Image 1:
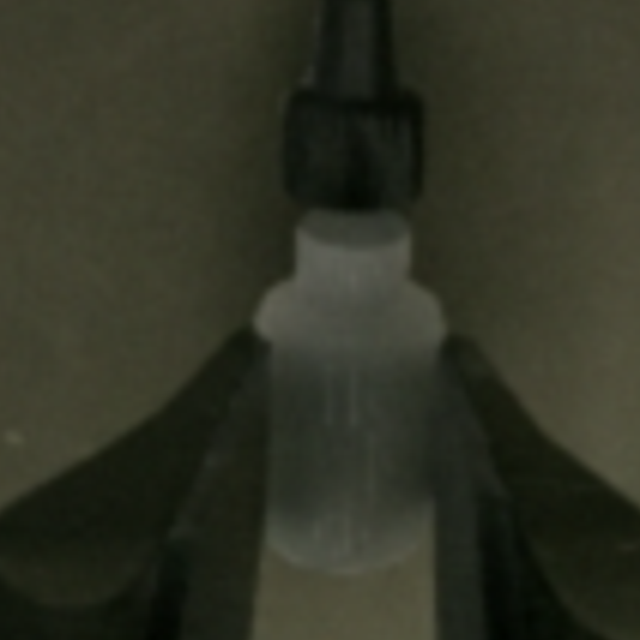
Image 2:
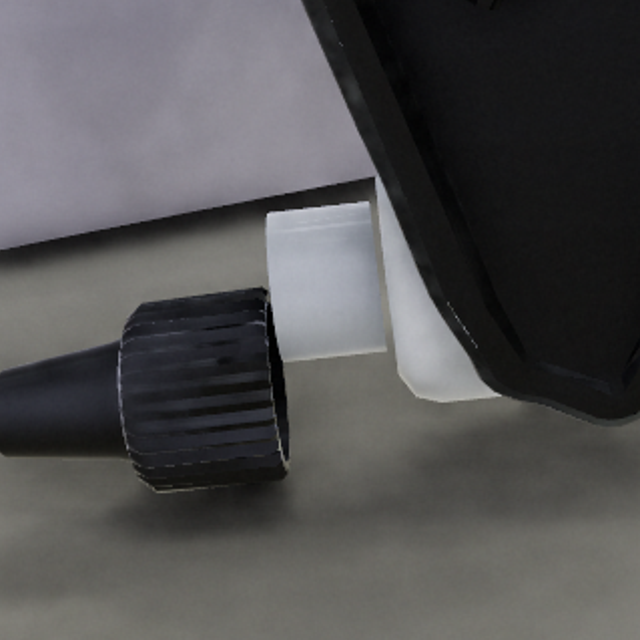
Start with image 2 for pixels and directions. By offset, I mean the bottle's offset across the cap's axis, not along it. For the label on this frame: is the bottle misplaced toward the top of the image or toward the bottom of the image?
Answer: Top

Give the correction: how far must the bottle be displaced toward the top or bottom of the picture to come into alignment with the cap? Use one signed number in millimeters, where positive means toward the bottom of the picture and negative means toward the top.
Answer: +7 mm

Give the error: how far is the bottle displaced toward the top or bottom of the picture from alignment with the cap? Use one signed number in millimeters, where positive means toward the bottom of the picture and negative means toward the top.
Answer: -7 mm

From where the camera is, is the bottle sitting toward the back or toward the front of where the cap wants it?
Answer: front
